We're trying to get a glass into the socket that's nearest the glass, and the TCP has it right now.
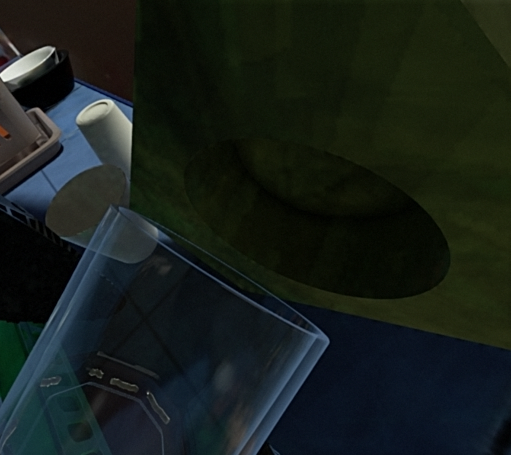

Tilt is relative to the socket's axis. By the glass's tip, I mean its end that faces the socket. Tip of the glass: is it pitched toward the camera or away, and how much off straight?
Toward, 16°

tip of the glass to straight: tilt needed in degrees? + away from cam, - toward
+16°

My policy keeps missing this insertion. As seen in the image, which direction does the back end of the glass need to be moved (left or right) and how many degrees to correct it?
Right, 2 degrees

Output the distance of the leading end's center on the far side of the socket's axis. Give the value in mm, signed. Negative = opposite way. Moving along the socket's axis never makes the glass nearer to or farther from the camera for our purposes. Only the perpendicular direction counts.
4.0
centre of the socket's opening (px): (280, 236)
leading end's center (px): (215, 263)
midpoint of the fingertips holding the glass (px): (179, 372)
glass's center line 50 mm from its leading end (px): (134, 397)
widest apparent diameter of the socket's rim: 282 px
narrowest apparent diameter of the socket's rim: 131 px
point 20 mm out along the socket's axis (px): (252, 289)
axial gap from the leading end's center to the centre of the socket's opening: 18.0 mm
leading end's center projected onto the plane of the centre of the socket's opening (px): (240, 221)
